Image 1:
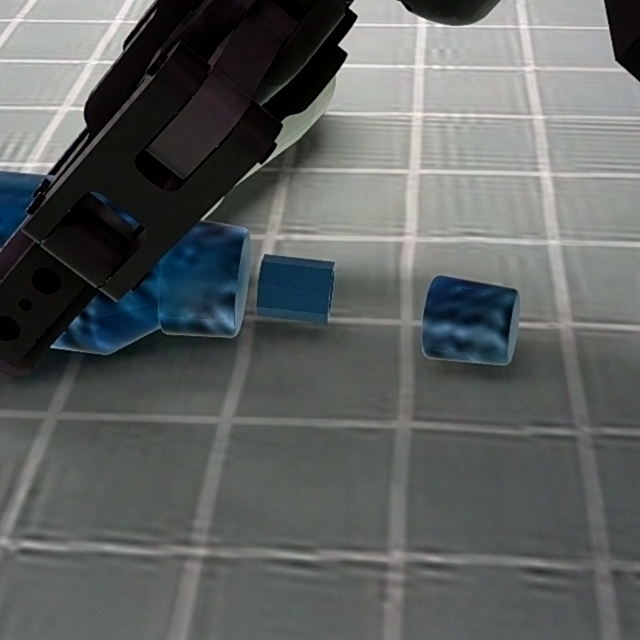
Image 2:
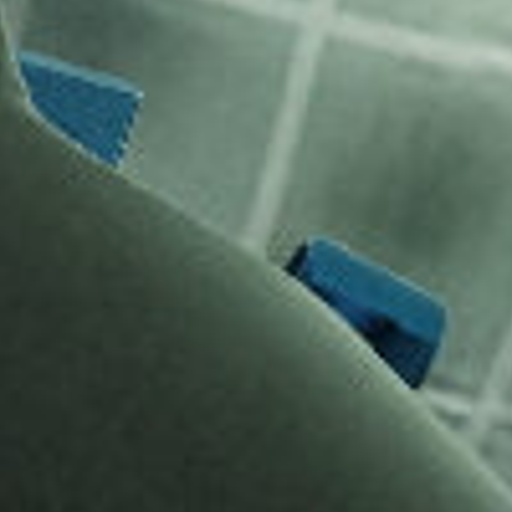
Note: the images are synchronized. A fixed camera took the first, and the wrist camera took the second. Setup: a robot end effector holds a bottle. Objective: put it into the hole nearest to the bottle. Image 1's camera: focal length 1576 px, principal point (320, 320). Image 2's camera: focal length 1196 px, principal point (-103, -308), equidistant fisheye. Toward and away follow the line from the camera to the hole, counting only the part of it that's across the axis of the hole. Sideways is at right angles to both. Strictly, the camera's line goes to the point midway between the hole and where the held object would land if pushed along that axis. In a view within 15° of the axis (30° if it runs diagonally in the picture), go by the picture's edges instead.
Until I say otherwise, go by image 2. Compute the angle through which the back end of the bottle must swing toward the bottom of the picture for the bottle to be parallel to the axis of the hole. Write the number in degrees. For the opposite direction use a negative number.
-10
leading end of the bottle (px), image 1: (331, 292)
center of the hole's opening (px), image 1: (429, 316)
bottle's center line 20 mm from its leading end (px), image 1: (247, 283)
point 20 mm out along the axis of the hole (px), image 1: (344, 304)
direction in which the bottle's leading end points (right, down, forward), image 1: [0.99, 0.11, -0.06]
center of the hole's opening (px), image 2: (274, 301)
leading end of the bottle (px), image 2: (124, 143)
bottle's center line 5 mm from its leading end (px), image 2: (84, 131)
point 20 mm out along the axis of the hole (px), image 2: (128, 227)
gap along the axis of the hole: 25.4 mm
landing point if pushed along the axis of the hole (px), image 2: (312, 238)
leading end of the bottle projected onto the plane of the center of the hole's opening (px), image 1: (437, 306)
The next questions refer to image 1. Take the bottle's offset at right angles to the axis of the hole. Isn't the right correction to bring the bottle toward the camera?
Yes
